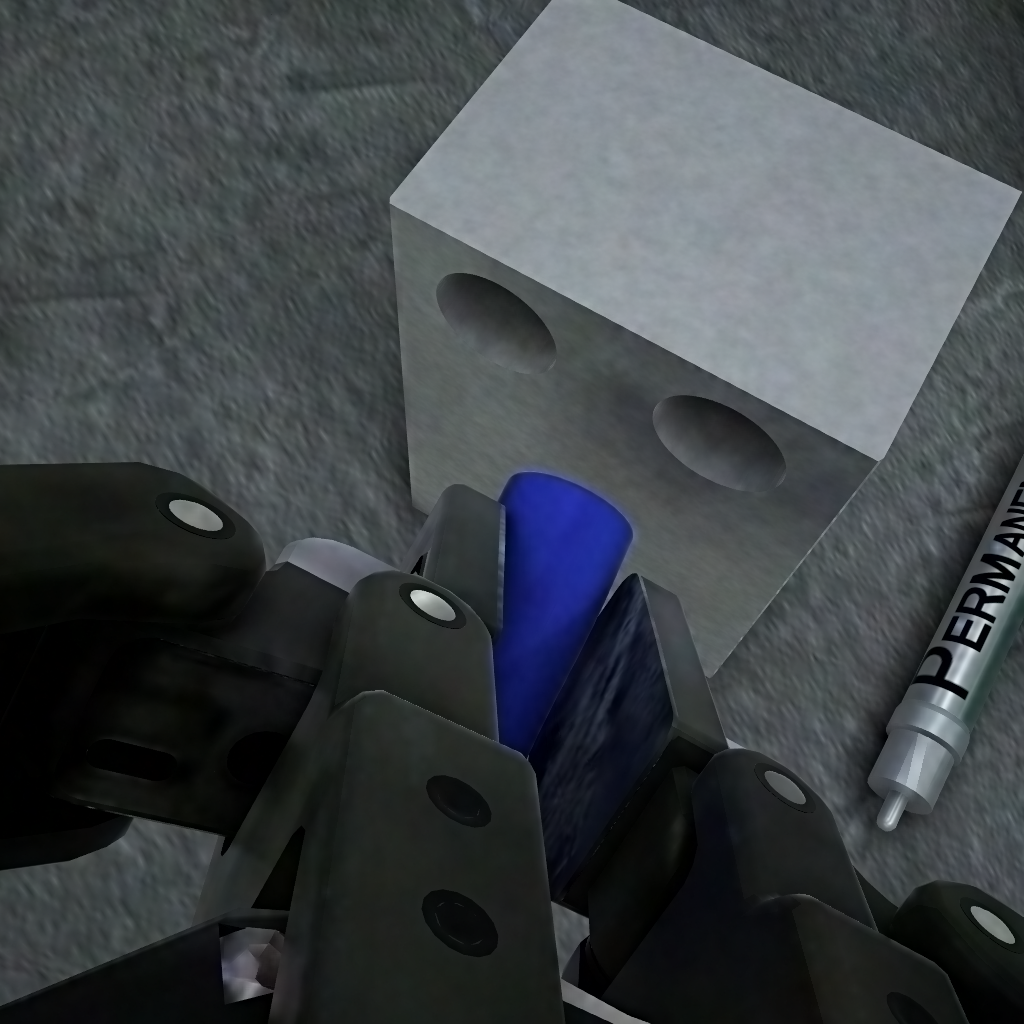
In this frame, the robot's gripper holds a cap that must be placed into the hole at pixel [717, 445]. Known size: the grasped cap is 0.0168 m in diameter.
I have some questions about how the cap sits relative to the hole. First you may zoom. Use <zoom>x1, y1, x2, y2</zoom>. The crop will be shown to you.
<zoom>370, 210, 930, 770</zoom>
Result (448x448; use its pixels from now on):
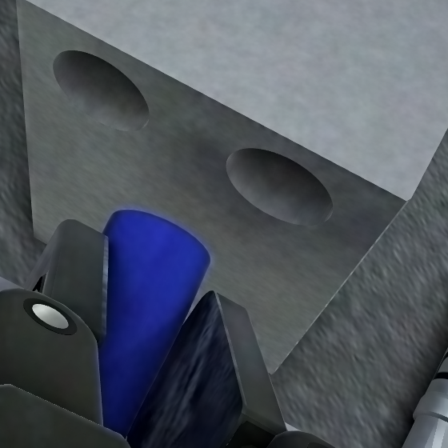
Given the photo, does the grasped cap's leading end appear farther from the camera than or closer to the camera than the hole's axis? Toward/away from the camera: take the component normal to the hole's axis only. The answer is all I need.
Farther
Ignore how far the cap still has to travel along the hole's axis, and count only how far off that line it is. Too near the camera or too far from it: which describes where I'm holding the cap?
Too far from it.
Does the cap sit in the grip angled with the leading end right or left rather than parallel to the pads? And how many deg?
1° right
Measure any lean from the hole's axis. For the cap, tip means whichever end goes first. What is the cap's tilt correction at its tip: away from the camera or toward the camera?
The tip needs 4° away from the camera.
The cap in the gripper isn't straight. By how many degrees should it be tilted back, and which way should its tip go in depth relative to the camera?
4°, tip away from the camera
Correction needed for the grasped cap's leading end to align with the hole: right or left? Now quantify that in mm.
11 mm right
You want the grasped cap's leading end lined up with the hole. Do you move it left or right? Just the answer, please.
Right
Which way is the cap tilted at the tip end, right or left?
Left
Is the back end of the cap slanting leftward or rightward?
It slants rightward.
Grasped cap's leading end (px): [161, 236]
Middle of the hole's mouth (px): [278, 188]
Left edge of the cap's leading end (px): [112, 212]
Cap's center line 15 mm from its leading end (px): [119, 323]
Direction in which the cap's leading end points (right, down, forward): [0.43, -0.85, 0.30]
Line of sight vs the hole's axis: 60°
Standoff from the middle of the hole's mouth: 16 mm
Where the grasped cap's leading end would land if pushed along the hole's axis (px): [211, 158]
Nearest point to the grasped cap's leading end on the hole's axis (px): [229, 269]
